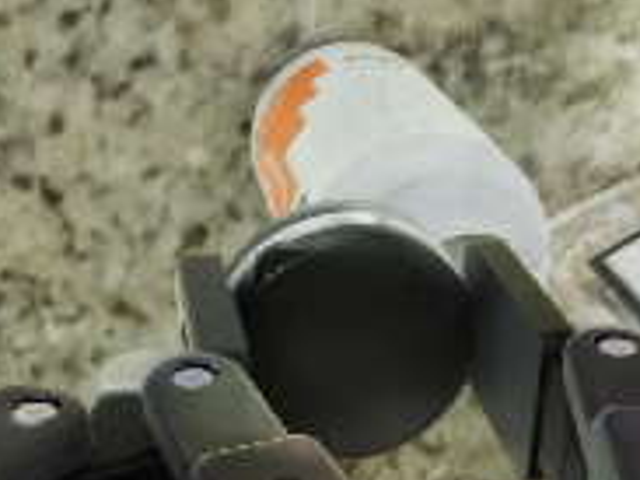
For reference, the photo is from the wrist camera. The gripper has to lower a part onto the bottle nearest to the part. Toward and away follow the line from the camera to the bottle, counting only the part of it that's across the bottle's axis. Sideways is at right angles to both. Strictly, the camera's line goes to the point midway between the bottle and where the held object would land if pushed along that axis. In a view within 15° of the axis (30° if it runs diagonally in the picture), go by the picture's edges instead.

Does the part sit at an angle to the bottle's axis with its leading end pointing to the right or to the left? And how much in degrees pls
Right, 2°

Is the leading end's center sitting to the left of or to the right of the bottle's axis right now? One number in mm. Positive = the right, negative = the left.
-18.6

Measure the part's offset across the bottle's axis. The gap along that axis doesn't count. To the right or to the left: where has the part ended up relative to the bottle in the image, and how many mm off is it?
To the left, 18.6 mm

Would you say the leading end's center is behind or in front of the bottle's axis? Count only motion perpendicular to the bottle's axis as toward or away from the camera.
In front

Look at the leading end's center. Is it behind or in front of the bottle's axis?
In front
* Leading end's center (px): (336, 313)
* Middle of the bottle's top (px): (464, 317)
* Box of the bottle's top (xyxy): [377, 234, 548, 394]
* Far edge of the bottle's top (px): (497, 382)
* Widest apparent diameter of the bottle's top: 181 px
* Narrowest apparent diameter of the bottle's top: 149 px
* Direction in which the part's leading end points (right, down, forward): [0.00, -0.37, 0.93]
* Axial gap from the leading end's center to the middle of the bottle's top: 9.7 mm
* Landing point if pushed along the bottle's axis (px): (325, 286)
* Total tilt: 2°
